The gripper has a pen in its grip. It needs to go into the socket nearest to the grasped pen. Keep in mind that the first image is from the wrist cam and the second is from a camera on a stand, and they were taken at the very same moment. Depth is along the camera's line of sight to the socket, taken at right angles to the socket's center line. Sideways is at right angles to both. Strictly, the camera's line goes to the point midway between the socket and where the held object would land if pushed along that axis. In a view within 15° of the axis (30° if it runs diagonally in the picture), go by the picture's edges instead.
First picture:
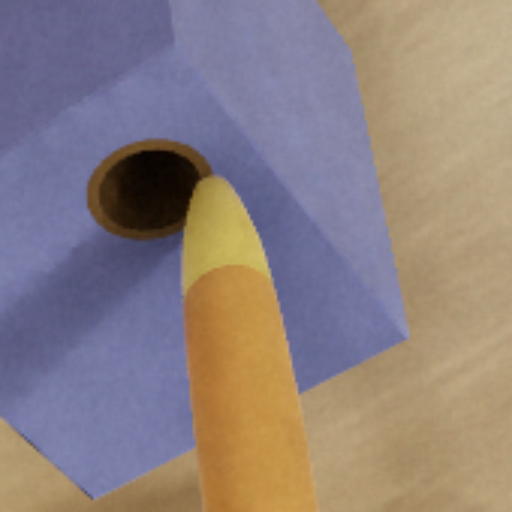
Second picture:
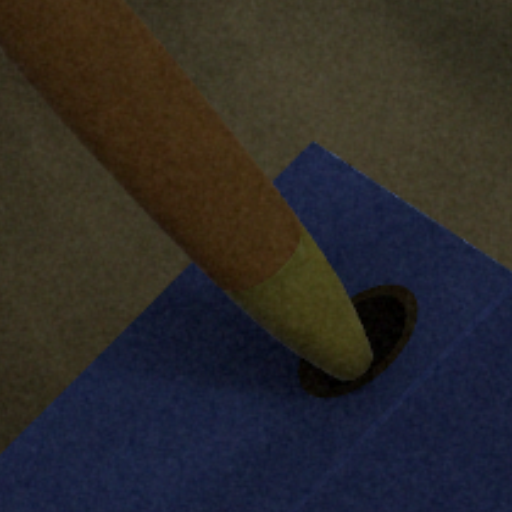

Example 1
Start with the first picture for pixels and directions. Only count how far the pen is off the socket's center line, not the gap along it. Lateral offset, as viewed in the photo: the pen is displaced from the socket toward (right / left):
Right
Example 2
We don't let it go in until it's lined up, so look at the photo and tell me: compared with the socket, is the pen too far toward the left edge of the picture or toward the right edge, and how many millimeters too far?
Toward the right edge, 6 mm
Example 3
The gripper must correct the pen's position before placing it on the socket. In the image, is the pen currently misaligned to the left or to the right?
To the right
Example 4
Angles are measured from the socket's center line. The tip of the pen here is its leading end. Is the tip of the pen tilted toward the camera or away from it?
away
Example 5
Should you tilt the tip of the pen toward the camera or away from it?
toward
